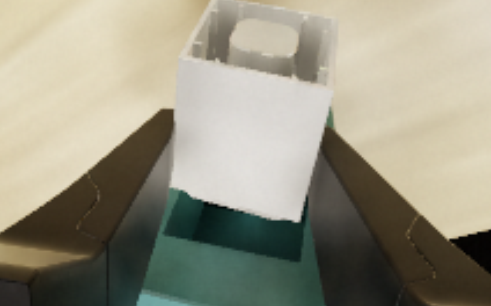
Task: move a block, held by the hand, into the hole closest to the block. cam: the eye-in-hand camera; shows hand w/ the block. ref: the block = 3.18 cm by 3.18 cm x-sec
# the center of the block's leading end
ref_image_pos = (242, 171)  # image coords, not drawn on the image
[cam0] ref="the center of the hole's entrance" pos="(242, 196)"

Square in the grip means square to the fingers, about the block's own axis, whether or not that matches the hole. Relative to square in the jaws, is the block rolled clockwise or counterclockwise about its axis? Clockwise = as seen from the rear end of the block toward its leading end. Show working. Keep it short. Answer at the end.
Across its leading end, its midline runs from (195, 159) to (291, 184)
Square in the fingers, that would run from (193, 165) to (291, 178)
So it's rolled about 10° clockwise
Answer: Clockwise
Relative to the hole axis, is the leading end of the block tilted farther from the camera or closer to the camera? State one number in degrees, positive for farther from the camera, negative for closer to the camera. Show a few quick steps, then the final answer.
Leading end at (242, 171)
30 mm back along its center line: (257, 82)
If it were straight, that would be at (239, 78)
The difference has a component of 3.3 px closer to the camera
At about 2.27 px/mm, that's 3.3 / 2.27 = 1.5 mm
Its rear end leans asin(1.5 / 30) = 3° that way, so its leading end points farther from the camera
Answer: 3
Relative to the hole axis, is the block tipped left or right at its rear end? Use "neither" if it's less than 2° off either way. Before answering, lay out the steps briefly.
Leading end at (242, 171)
30 mm back along its center line: (257, 82)
If it were straight, that would be at (239, 78)
The difference has a component of 18.1 px right
At about 4.18 px/mm, that's 18.1 / 4.18 = 4.3 mm
Its rear end leans asin(4.3 / 30) = 8° that way, so its leading end points left
Answer: Right
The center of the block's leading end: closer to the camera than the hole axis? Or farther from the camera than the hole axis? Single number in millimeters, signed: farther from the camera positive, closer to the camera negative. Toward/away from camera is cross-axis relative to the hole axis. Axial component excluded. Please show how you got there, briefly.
Leading end at (242, 171), hole at (242, 196)
Gap along the axis ≈ 8.9 mm
Pushed straight in, it lands at (243, 196)
Its miss has a component of 0.4 px farther from the camera
Scale that way ≈ 2.69 px/mm
Offset = 0.4 / 2.69 = 0.1 mm
Answer: 0.1
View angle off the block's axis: 45°
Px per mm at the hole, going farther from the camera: 2.7
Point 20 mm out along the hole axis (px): (240, 140)
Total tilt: 9°
